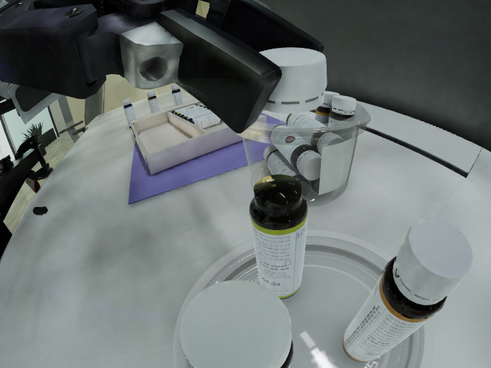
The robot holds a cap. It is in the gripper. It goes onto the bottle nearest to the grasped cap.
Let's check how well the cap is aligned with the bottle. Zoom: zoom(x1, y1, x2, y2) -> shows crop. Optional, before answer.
zoom(140, 0, 390, 250)
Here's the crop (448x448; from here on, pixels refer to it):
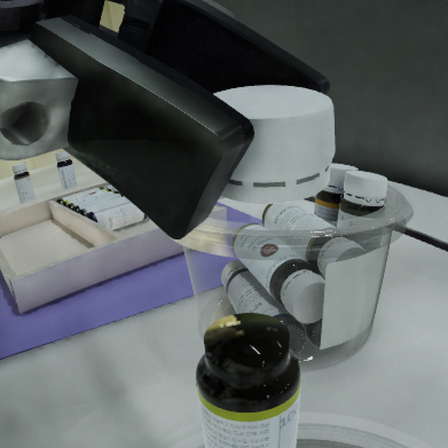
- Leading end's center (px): (268, 175)
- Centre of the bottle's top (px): (246, 335)
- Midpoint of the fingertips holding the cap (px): (261, 154)
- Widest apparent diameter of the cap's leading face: 122 px
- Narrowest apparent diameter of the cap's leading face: 52 px
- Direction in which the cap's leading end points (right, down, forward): [0.15, 0.68, 0.72]
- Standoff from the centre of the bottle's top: 33.6 mm
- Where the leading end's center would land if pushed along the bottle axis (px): (273, 340)
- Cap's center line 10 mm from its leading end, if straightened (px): (263, 117)
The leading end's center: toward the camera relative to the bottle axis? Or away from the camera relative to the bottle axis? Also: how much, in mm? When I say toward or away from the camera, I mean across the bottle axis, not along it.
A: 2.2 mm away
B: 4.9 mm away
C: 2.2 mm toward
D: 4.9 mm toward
C
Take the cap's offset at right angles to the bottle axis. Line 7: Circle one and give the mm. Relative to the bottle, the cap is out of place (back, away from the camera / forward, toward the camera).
Forward, toward the camera, 2.2 mm
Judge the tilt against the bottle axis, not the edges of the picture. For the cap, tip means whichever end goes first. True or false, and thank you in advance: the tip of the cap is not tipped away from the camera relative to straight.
False
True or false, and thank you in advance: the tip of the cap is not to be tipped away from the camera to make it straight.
True
